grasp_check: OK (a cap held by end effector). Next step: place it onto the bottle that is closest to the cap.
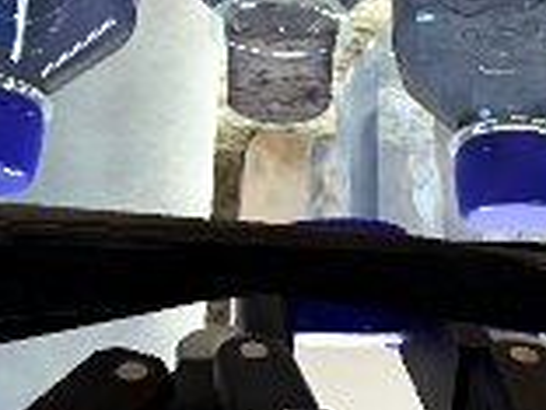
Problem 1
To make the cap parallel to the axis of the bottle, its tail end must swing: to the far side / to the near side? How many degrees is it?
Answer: Near side, 6 degrees

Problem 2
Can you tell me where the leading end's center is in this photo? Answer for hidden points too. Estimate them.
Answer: [338, 232]

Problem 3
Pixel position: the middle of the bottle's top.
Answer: [278, 102]

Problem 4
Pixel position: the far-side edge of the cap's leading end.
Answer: [335, 246]

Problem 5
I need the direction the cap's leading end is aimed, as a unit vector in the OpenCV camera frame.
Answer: [0.02, -0.96, 0.29]

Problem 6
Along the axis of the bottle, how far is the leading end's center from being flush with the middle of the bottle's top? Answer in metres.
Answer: 0.0293 m

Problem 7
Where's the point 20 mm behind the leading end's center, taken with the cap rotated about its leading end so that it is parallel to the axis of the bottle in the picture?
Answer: [338, 329]

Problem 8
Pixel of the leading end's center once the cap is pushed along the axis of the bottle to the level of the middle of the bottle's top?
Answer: [337, 106]
